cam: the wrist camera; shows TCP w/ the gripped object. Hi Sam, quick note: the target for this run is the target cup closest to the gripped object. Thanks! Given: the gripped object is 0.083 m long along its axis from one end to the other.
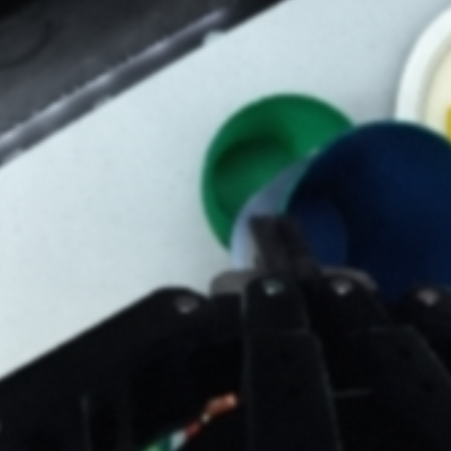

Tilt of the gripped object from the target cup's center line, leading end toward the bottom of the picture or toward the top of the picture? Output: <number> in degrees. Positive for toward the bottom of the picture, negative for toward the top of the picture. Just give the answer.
5

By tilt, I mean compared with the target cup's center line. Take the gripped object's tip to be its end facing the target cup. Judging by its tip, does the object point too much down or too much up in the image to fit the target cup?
down

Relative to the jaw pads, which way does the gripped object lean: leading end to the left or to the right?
left

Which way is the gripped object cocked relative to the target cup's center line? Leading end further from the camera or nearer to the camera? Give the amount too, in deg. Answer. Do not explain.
nearer, 6°

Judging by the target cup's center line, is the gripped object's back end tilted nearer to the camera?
no

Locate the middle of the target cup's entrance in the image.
(292, 185)

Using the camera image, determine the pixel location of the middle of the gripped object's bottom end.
(291, 244)

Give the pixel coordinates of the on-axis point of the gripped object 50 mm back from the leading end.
(347, 252)

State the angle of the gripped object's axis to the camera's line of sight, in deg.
22°

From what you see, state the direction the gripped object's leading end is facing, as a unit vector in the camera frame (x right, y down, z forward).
[-0.15, 0.00, 0.99]

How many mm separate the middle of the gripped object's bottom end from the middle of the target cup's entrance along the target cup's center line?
Unclear from this far: roughly 0 to 26 mm. A closer look would settle it.

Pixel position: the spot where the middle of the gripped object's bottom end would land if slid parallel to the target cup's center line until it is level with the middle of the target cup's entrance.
(283, 241)

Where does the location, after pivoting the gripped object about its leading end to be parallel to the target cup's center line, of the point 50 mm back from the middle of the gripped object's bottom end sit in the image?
(331, 262)
